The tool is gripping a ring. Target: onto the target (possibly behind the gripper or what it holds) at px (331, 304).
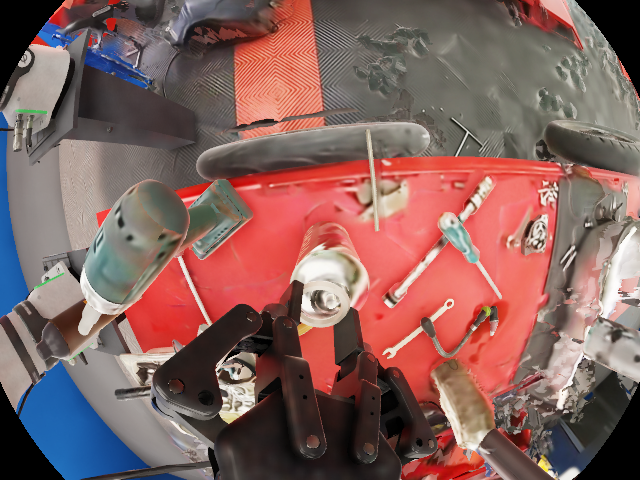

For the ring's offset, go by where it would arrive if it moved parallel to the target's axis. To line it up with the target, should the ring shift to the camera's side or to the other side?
the other side
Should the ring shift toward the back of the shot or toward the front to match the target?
Toward the back
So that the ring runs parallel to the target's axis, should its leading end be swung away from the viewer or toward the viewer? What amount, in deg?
away, 13°
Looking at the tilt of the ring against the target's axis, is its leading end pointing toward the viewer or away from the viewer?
toward
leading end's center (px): (319, 302)
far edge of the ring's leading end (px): (320, 322)
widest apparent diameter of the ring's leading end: 58 px
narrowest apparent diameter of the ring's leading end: 43 px
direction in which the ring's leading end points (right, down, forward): [0.02, -0.45, 0.89]
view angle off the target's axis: 29°
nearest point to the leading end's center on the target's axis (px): (331, 308)
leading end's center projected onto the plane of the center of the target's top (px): (319, 298)
